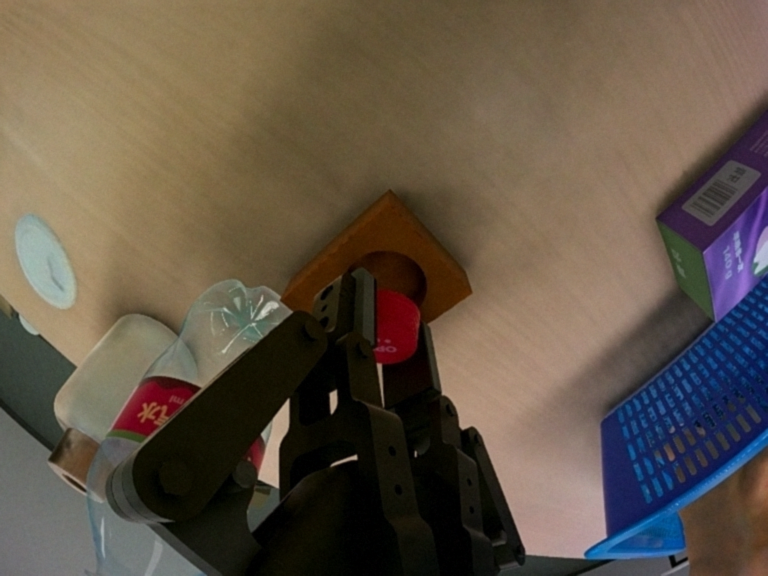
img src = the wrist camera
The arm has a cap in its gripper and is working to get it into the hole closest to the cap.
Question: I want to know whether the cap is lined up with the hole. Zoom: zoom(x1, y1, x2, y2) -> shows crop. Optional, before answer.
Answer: zoom(340, 220, 490, 370)
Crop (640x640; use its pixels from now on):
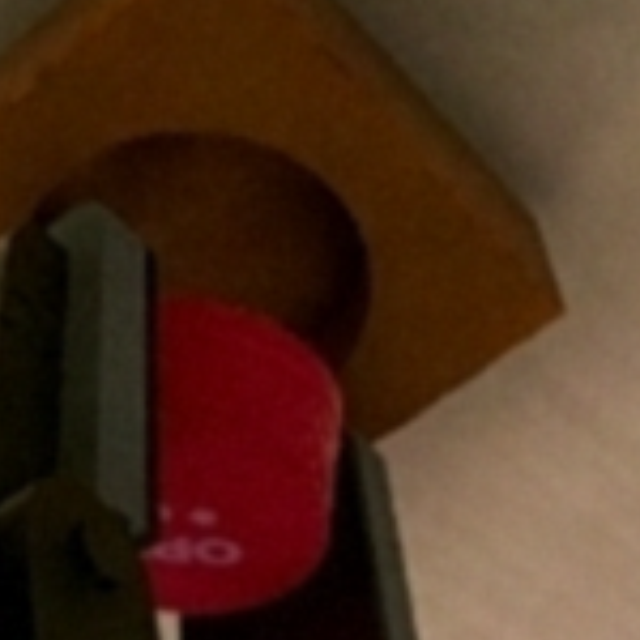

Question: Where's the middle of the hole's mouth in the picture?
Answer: x=192, y=291

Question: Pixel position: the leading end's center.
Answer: x=186, y=403

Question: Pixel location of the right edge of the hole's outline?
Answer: x=370, y=303

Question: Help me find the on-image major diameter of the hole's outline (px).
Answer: 356 px

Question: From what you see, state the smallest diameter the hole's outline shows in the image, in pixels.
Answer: 303 px

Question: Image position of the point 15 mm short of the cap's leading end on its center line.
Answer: x=165, y=535

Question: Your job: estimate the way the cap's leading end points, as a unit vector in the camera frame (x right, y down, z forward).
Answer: [0.12, -0.72, 0.69]

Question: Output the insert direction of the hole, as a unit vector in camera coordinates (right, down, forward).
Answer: [0.04, -0.52, 0.85]

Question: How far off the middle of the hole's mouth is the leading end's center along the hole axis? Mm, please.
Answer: 11.3 mm

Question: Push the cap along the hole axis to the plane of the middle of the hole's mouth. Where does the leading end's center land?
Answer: x=190, y=336

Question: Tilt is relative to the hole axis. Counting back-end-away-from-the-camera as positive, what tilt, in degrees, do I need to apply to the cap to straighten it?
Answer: -15 degrees

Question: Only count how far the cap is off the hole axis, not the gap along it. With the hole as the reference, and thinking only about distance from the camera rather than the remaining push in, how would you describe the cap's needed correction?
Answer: Closer to the camera

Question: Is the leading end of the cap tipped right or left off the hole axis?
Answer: Right

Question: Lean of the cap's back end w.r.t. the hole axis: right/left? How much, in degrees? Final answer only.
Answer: Left, 4°
